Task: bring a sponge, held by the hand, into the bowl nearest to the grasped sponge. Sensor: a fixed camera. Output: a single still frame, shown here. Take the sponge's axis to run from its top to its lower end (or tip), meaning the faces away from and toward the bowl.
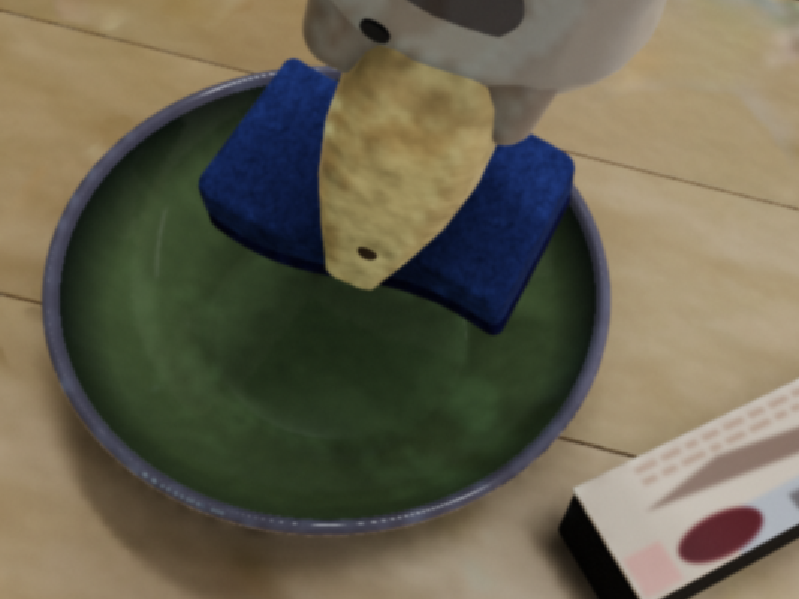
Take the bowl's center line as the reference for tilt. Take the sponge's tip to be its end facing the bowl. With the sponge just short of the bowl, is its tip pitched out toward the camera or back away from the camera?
Back away from the camera
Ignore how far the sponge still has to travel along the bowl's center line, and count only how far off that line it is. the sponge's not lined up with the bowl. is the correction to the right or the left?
to the left
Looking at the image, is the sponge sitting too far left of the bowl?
No
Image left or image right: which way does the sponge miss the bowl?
Image right
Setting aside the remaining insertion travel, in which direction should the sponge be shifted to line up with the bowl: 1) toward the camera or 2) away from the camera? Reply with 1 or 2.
1
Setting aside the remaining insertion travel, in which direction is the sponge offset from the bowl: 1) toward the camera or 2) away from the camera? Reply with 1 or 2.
2
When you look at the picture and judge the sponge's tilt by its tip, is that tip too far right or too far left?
The tip is too far right.
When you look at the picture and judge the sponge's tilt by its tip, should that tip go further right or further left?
The tip should go further left.
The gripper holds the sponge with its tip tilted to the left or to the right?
The tip is tilted to the right.
